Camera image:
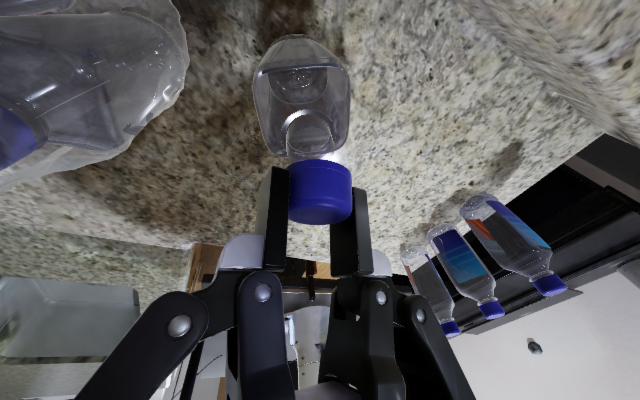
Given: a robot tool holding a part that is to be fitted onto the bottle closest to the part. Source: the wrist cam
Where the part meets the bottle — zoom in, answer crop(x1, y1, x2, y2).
crop(240, 70, 400, 230)
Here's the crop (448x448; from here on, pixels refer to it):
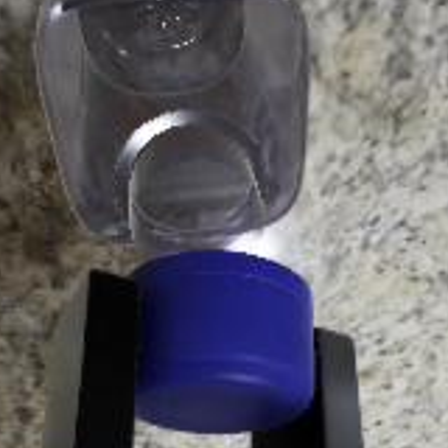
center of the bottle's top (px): (198, 225)
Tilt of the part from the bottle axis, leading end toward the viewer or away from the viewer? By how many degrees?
23° toward
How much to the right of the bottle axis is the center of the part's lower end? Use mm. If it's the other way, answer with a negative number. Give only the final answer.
+0.7
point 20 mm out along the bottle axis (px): (208, 288)
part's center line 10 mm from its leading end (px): (213, 359)
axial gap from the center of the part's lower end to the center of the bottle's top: 23.8 mm
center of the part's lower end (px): (215, 301)
